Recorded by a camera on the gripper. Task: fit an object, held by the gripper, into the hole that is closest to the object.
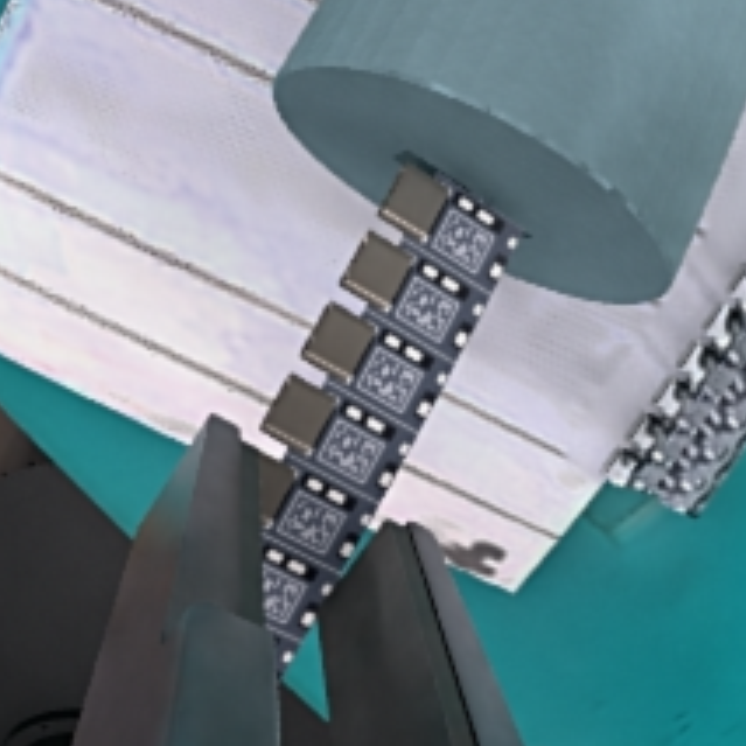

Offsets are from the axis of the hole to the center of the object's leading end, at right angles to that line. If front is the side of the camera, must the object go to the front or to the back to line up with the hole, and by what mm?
To the back, 7 mm.
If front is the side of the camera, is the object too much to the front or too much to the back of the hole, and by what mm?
Too much to the front, 7 mm.
